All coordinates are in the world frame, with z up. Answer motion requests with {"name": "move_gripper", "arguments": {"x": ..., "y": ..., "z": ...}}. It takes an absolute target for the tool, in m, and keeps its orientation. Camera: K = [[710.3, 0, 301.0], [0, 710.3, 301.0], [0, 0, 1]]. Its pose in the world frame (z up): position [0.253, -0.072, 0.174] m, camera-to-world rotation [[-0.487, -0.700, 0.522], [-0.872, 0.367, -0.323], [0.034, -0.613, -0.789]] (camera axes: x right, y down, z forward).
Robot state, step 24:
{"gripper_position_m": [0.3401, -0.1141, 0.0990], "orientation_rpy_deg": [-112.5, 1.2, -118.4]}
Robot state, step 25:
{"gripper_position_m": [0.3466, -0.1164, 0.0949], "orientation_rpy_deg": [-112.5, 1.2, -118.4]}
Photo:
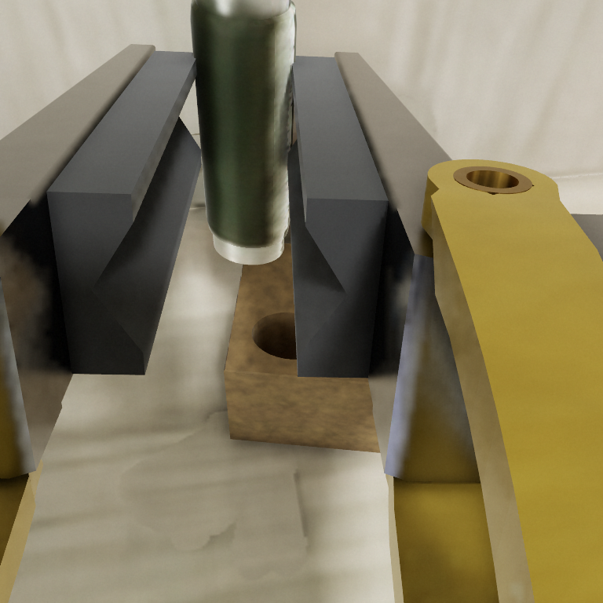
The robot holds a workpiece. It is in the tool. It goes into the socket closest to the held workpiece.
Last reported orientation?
[-112.5, 1.2, -118.4]

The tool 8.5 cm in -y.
{"name": "move_gripper", "arguments": {"x": 0.3466, "y": -0.2014, "z": 0.0949}}

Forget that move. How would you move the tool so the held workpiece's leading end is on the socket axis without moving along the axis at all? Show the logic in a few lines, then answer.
Now at [0.3466, -0.1164, 0.0949]
Move by [-0.0093, -0.0055, 0.0000]
x: 0.3466 - 0.0093 = 0.3373
y: -0.1164 - 0.0055 = -0.1219
z: 0.0949 + 0.0000 = 0.0949
Answer: {"name": "move_gripper", "arguments": {"x": 0.3373, "y": -0.1219, "z": 0.0949}}
